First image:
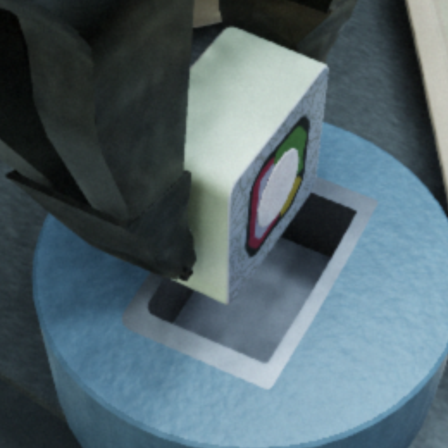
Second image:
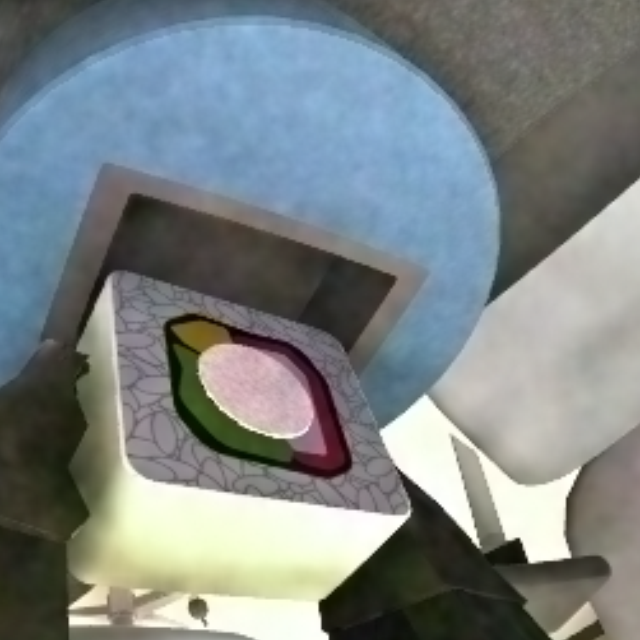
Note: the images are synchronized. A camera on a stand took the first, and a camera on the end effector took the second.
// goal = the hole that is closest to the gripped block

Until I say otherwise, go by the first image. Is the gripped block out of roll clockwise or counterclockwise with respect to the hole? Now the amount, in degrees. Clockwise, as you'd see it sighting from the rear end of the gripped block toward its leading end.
Clockwise, 2°
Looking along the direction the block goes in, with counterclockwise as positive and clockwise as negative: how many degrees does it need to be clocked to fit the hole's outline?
2°
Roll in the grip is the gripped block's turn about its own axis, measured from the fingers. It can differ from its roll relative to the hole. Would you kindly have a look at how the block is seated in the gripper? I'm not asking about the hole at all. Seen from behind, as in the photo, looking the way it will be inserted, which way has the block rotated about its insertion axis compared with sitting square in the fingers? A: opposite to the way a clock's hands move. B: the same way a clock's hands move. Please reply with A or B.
A
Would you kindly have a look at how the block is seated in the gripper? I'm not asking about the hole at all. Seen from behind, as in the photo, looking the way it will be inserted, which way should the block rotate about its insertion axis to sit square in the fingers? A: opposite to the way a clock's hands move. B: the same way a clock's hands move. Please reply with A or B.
B
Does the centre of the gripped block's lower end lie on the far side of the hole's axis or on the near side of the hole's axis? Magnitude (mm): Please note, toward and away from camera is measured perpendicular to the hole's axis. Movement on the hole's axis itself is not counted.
Far side, 6.2 mm
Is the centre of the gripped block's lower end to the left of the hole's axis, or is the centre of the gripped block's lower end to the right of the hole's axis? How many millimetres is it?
Left, 5.7 mm
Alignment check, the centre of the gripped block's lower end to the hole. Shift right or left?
Right
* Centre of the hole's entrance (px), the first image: (255, 257)
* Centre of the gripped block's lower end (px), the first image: (228, 225)
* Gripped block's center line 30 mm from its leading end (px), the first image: (230, 119)
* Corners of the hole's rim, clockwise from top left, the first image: (243, 165), (358, 211), (269, 365), (140, 310)
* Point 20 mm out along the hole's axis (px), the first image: (259, 192)
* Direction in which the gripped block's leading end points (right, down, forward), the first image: [-0.13, 0.60, 0.79]
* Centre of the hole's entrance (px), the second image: (238, 310)
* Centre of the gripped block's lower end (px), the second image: (200, 354)
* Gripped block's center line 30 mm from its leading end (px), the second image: (235, 519)
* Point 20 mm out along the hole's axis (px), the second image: (265, 407)
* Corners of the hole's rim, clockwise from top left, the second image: (131, 190), (400, 274), (317, 399), (70, 346)
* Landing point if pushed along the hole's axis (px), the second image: (198, 344)
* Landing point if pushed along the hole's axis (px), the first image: (227, 232)
